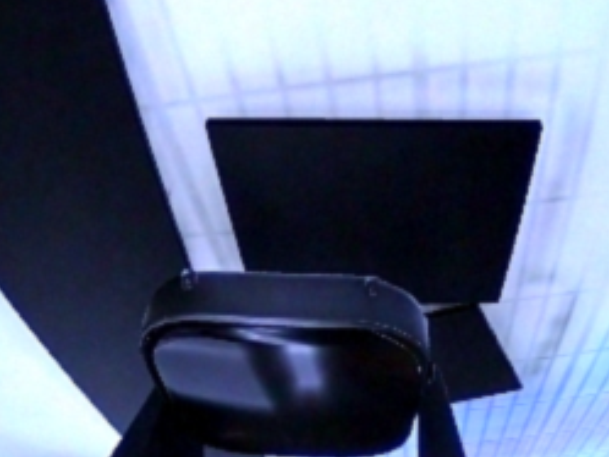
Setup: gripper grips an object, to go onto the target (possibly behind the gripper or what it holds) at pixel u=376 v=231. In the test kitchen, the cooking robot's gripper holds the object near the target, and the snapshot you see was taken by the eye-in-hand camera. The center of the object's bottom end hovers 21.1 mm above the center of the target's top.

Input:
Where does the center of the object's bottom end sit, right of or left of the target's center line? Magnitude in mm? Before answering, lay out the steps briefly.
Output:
Leading end at (292, 343), target at (376, 231)
Gap along the axis ≈ 21.1 mm
Pushed straight on, it lands at (300, 240)
Its miss has a component of 75.8 px left
Scale that way ≈ 5.55 px/mm
Offset = 75.8 / 5.55 = 13.7 mm
Answer: 13.7 mm left
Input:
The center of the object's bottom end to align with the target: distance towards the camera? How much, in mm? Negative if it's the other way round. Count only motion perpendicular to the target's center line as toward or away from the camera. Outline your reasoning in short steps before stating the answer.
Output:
Leading end at (292, 343), target at (376, 231)
Gap along the axis ≈ 21.1 mm
Pushed straight on, it lands at (300, 240)
Its miss has a component of 11.4 px farther from the camera
Scale that way ≈ 3.24 px/mm
Offset = 11.4 / 3.24 = 3.5 mm
Answer: 3.5
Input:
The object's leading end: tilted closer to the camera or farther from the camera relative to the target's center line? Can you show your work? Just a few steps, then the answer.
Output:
Leading end at (292, 343)
10 mm back along its center line: (287, 398)
If it were straight, that would be at (287, 399)
The difference has a component of 1.2 px closer to the camera
At about 2.32 px/mm, that's 1.2 / 2.32 = 0.5 mm
Its tail end leans asin(0.5 / 10) = 3° that way, so its leading end points farther from the camera
Answer: Farther
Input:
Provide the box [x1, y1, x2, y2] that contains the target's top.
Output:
[202, 124, 556, 304]
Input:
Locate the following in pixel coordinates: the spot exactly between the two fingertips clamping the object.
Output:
(300, 385)
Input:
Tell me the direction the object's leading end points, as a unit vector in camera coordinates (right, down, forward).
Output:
[0.06, -0.65, 0.75]
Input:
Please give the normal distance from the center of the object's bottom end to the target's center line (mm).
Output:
14.1
